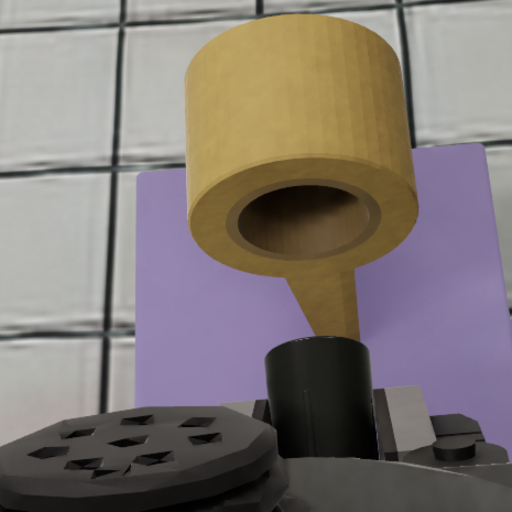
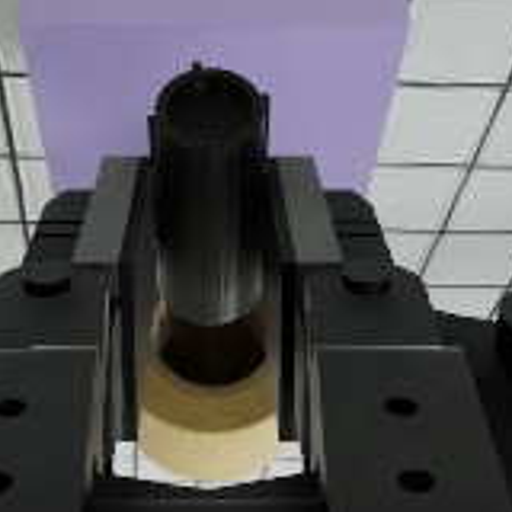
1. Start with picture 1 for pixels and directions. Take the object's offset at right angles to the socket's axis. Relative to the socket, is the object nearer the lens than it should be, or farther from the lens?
Nearer
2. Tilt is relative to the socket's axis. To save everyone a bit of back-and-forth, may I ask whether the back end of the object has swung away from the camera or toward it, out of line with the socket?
Away
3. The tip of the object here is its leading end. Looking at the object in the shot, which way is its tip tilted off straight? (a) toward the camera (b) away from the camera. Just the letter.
a
